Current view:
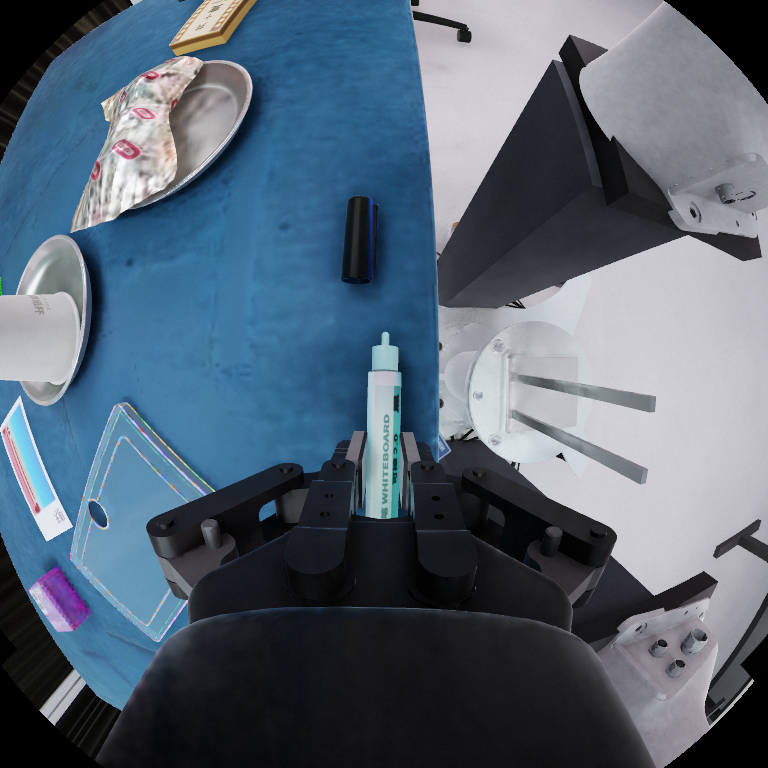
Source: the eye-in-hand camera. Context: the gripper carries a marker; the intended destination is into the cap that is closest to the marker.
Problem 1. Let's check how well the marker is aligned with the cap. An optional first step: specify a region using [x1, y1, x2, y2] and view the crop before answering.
[280, 230, 490, 440]
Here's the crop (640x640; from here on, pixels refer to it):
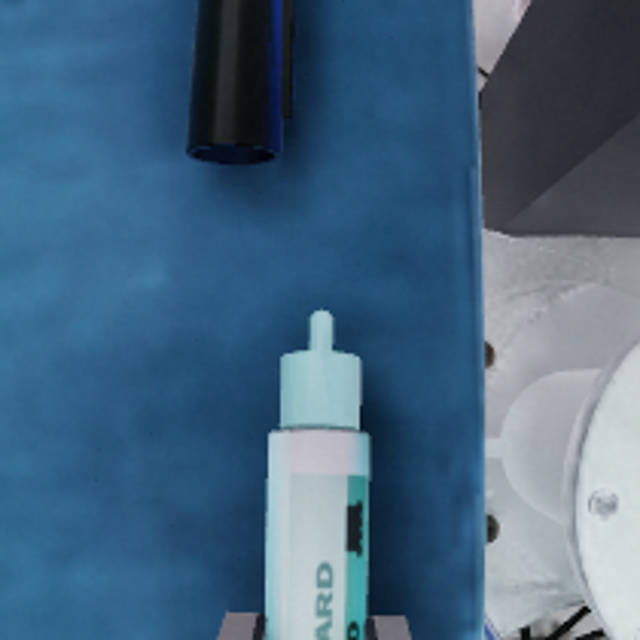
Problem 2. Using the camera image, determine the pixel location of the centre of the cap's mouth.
[234, 155]
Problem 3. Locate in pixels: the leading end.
[322, 310]
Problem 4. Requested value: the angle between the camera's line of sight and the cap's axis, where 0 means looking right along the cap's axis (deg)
77.2 deg
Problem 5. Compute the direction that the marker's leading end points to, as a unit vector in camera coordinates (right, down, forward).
[0.02, -1.00, 0.06]
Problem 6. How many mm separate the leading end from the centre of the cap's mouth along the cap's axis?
26.4 mm
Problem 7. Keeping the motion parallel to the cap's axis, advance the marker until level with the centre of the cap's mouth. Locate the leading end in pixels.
[325, 149]
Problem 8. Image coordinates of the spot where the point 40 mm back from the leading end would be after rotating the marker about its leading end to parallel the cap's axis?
[316, 557]
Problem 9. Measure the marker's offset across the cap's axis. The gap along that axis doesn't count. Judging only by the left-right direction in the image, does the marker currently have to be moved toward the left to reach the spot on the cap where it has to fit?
Yes
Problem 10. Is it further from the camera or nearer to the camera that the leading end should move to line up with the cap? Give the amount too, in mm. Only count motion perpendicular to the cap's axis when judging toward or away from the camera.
Can't tell exactly from this view: probably between 0.0 mm and 10.0 mm further. A closer look or another angle would help.
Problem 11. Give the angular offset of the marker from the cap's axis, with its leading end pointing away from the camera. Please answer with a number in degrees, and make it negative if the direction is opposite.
+8.8
